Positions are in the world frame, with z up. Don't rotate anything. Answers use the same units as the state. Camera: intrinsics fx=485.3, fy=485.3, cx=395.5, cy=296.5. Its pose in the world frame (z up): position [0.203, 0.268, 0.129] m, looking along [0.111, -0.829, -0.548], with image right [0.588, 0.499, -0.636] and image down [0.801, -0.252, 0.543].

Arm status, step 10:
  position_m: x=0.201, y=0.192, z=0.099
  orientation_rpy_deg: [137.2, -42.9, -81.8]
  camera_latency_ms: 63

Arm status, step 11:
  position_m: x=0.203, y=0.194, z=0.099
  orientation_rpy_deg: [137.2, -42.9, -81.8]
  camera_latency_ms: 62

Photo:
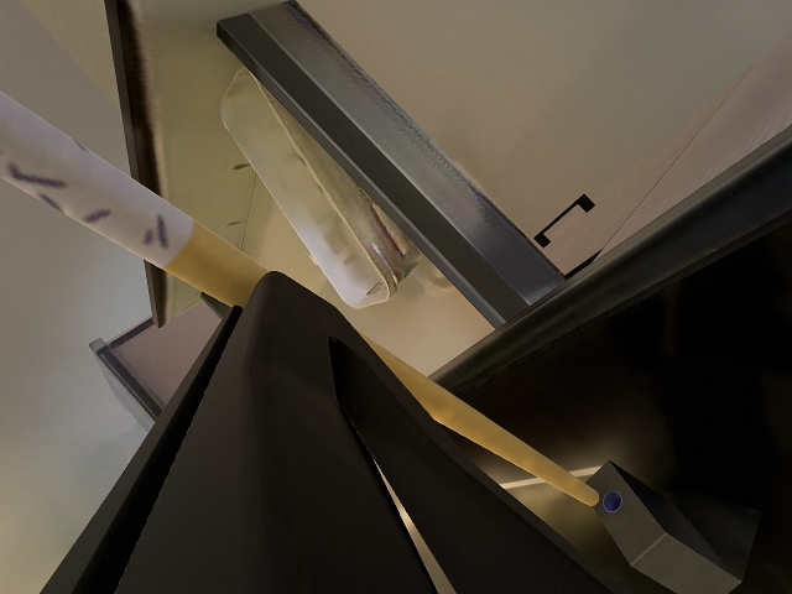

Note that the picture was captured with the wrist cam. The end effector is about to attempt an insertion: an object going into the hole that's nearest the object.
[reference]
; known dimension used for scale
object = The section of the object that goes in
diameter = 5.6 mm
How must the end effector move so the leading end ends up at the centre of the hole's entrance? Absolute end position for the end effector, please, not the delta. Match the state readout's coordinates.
x=0.207, y=0.198, z=0.096
